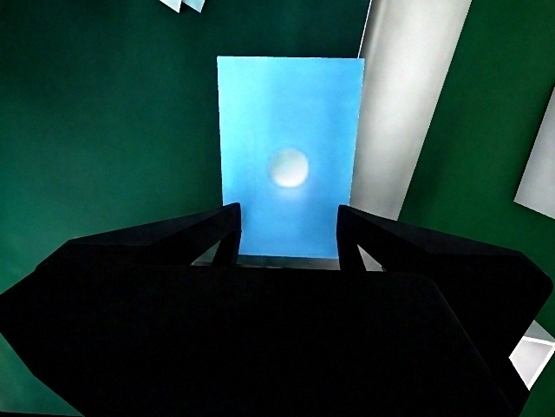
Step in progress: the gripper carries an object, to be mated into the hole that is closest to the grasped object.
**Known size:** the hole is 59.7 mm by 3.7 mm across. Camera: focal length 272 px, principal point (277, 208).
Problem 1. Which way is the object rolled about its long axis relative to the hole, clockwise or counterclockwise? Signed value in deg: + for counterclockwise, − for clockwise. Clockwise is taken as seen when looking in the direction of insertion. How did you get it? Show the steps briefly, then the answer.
Across its leading end, its midline runs from (225, 253) to (343, 258)
Matched to the hole, that would run from (226, 251) to (343, 260)
So it's rolled about 4° counterclockwise
Final answer: 4
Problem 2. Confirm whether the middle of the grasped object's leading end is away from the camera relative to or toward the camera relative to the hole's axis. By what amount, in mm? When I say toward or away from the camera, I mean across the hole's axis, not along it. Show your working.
Leading end at (283, 256), hole at (248, 266)
Gap along the axis ≈ 8.7 mm
Pushed straight in, it lands at (283, 271)
Its miss has a component of 5.4 px toward the camera
Scale that way ≈ 1.07 px/mm
Offset = 5.4 / 1.07 = 5.0 mm
Final answer: toward, 5.0 mm
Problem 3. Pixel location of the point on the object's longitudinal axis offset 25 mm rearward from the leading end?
(285, 207)
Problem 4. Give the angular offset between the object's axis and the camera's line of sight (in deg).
62 deg
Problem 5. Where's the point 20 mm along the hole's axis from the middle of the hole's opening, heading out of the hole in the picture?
(247, 230)
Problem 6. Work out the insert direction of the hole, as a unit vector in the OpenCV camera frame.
[-0.01, 0.94, 0.33]
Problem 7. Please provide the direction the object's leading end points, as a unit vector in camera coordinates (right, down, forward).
[-0.02, 0.95, 0.31]
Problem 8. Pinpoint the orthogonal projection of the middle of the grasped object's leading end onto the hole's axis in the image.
(247, 251)
